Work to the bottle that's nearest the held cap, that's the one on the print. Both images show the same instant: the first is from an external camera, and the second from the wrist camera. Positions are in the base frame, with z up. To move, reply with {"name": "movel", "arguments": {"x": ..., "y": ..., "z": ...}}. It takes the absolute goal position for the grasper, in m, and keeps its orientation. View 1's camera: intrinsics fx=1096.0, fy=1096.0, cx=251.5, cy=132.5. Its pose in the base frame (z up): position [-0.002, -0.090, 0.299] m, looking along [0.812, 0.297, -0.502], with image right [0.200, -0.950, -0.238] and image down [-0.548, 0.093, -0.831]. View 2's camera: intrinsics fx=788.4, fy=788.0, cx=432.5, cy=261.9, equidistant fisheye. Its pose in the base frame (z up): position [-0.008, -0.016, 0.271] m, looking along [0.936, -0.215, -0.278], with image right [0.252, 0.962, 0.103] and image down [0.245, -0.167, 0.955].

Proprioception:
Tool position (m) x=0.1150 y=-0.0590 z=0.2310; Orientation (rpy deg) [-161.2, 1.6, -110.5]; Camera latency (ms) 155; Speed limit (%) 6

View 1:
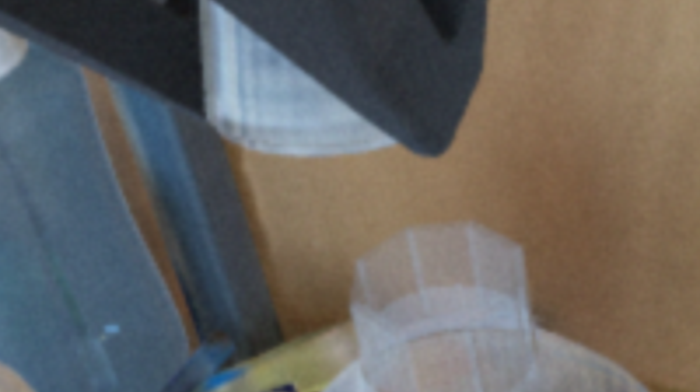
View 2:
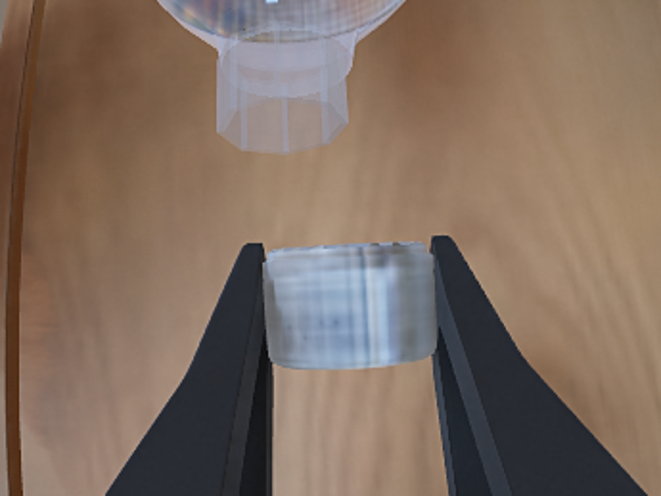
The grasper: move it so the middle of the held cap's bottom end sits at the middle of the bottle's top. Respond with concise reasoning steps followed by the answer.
Now at x=0.1150 y=-0.0590 z=0.2310
Move by x=-0.0018 y=-0.0102 z=-0.0240
x: 0.1150 - 0.0018 = 0.1132
y: -0.0590 - 0.0102 = -0.0692
z: 0.2310 - 0.0240 = 0.2070
Answer: {"name": "movel", "arguments": {"x": 0.1132, "y": -0.0692, "z": 0.2070}}

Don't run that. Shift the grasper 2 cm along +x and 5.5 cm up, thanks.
{"name": "movel", "arguments": {"x": 0.1350, "y": -0.0590, "z": 0.2860}}
